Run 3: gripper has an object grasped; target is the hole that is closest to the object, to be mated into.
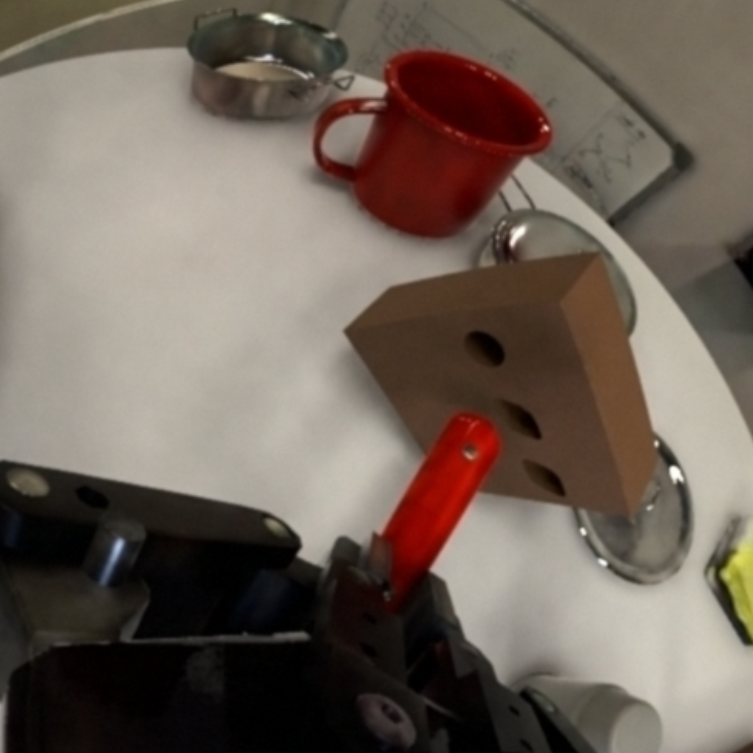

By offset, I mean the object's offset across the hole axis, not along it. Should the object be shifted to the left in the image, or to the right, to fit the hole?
It should be shifted to the right.

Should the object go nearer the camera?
No

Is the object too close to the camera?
Yes.

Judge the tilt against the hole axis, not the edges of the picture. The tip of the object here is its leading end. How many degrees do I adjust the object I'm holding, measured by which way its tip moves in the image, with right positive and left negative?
4°

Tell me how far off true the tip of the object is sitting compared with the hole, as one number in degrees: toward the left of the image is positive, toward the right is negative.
4°
